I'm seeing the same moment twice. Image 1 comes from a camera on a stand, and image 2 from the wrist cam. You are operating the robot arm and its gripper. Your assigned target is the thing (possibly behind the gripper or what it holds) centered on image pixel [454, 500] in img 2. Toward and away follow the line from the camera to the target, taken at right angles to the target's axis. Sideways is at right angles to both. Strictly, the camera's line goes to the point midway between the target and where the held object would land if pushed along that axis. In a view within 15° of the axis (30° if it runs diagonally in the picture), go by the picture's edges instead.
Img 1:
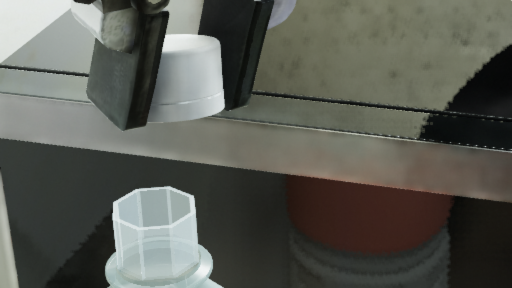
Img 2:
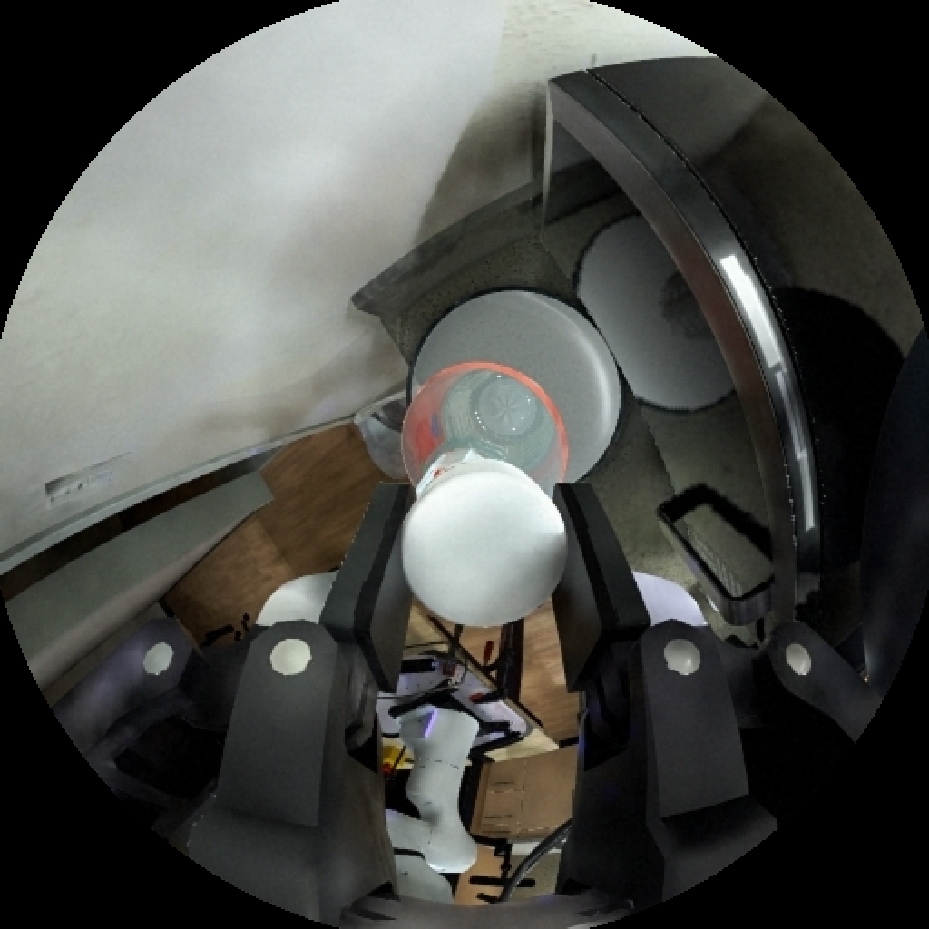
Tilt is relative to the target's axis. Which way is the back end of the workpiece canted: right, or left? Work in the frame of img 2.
It's canted right.
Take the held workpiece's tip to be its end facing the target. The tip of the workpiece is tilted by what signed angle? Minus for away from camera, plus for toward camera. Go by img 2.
-12°
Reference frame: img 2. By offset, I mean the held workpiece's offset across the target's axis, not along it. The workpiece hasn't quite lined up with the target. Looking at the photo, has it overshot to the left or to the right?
It has overshot to the right.
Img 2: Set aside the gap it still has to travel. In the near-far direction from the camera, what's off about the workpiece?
It's too near the camera.
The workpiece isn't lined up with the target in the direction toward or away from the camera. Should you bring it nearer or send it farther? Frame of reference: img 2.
Farther
